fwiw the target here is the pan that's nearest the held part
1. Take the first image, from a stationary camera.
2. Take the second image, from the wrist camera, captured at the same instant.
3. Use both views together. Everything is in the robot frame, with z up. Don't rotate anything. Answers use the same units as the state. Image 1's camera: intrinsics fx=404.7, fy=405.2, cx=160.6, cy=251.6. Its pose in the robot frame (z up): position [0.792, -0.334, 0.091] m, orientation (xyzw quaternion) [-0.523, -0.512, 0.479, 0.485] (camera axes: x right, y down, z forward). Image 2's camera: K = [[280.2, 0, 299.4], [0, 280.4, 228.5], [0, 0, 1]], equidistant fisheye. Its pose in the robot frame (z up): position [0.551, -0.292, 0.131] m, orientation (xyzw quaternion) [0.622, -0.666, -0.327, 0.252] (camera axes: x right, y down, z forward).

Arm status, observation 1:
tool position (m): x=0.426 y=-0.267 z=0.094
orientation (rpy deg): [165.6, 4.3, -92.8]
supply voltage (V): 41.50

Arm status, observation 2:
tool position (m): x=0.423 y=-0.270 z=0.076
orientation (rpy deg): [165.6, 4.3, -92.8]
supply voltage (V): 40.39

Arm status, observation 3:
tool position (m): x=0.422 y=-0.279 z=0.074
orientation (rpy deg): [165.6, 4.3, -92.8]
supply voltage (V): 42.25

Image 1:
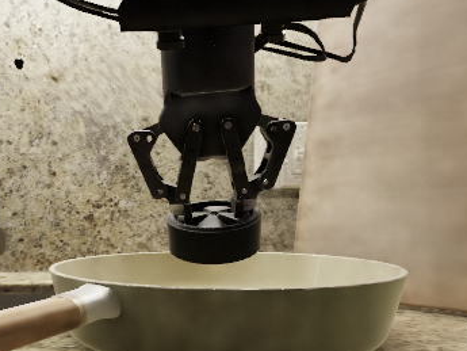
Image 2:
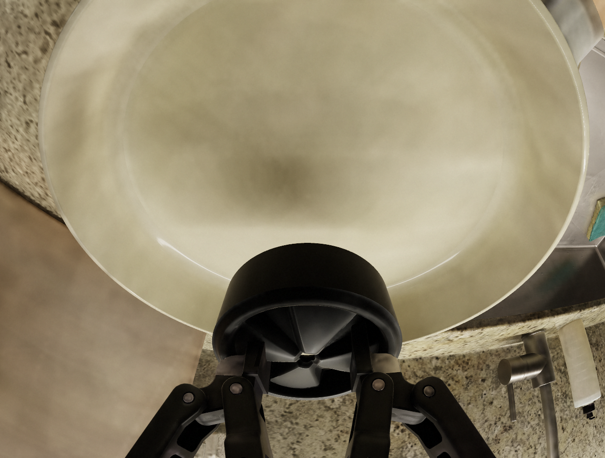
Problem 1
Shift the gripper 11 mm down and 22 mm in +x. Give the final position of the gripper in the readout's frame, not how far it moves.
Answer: x=0.444 y=-0.279 z=0.063
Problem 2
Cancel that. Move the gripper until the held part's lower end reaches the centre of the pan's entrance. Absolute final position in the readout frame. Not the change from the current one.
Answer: x=0.440 y=-0.278 z=0.059
